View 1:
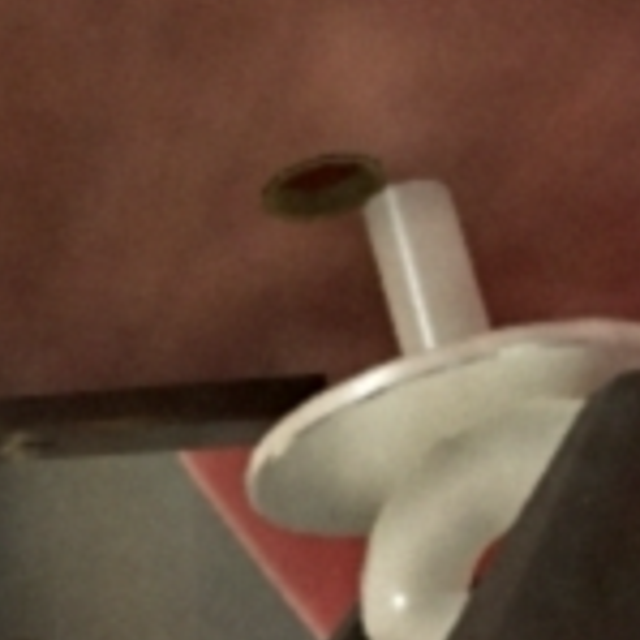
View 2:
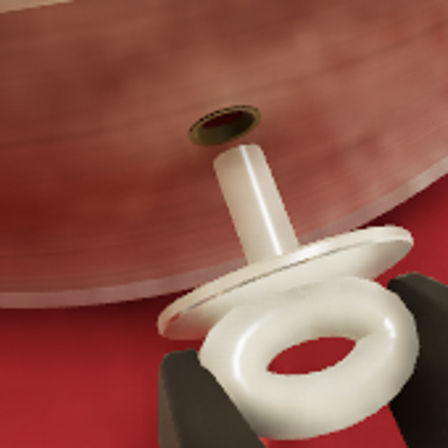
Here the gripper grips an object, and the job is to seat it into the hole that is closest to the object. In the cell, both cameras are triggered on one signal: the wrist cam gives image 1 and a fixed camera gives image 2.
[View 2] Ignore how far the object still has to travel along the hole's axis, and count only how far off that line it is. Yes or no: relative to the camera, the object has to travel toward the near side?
Yes

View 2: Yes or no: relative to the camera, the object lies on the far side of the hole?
Yes

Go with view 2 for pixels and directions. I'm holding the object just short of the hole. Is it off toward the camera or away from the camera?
It's off away from the camera.
